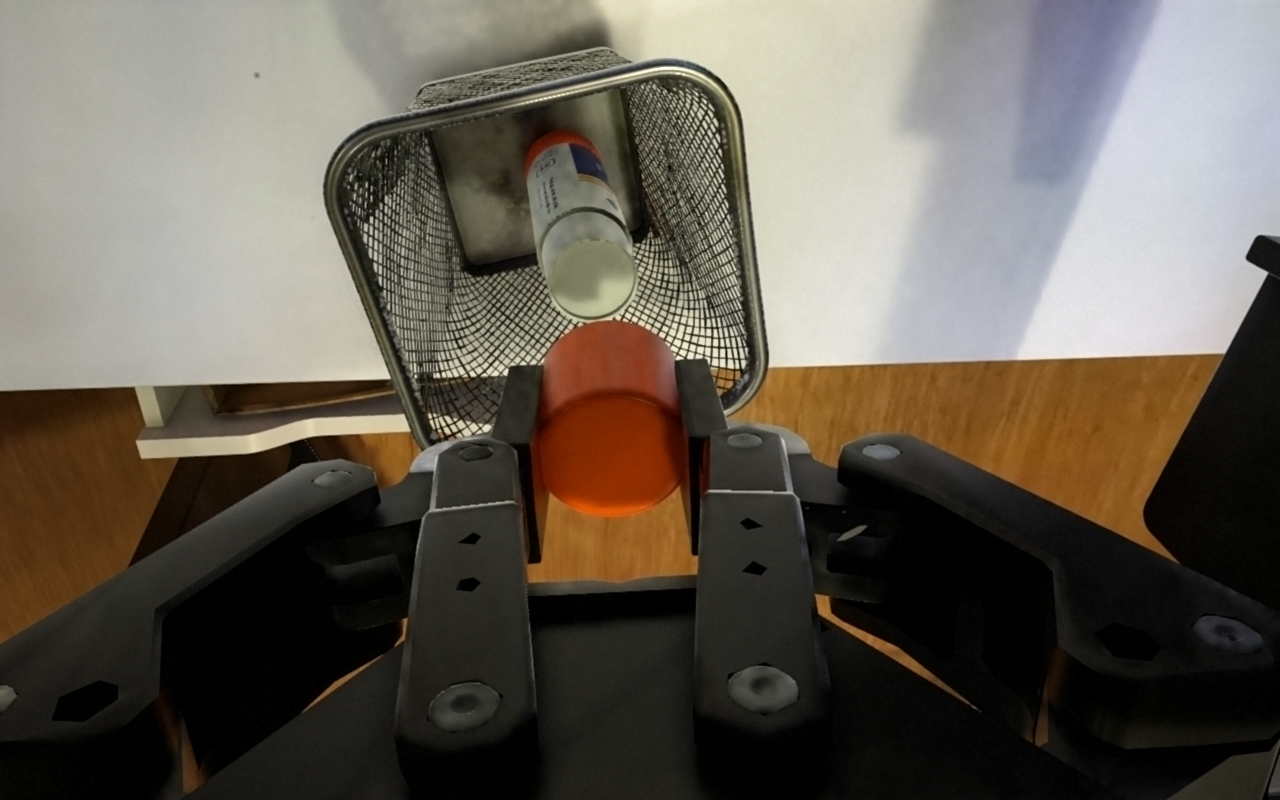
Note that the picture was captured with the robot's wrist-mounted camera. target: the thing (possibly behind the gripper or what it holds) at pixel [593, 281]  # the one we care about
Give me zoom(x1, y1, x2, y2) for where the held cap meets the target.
zoom(350, 130, 790, 570)
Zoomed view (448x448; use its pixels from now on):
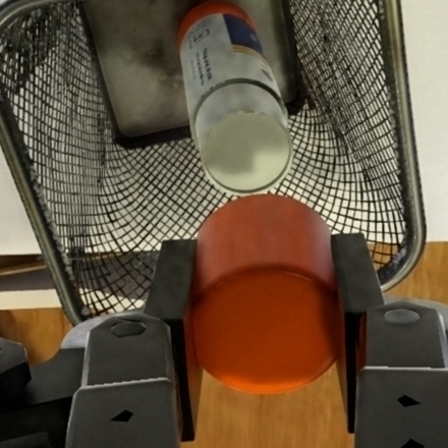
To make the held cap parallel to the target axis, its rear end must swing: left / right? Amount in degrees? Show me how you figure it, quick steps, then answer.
Leading end at (264, 256)
20 mm back along its center line: (267, 316)
If it were straight, that would be at (279, 315)
The difference has a component of 12.0 px left
At about 5.79 px/mm, that's 12.0 / 5.79 = 2.1 mm
Its rear end leans asin(2.1 / 20) = 6° that way, so its leading end points right
Answer: Right, 6°
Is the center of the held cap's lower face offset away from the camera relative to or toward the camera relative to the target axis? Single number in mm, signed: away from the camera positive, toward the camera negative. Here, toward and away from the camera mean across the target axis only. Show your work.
Leading end at (264, 256), target at (247, 154)
Gap along the axis ≈ 64.9 mm
Pushed straight on, it lands at (233, 126)
Its miss has a component of 30.1 px toward the camera
Scale that way ≈ 3.66 px/mm
Offset = 30.1 / 3.66 = 8.2 mm
Answer: -8.2
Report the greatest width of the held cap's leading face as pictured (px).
144 px
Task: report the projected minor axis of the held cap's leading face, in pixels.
123 px
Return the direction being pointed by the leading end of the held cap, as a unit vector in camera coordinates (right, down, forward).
[-0.05, -0.53, 0.84]
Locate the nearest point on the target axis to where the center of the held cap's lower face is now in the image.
(282, 289)
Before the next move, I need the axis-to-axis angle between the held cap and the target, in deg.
6°
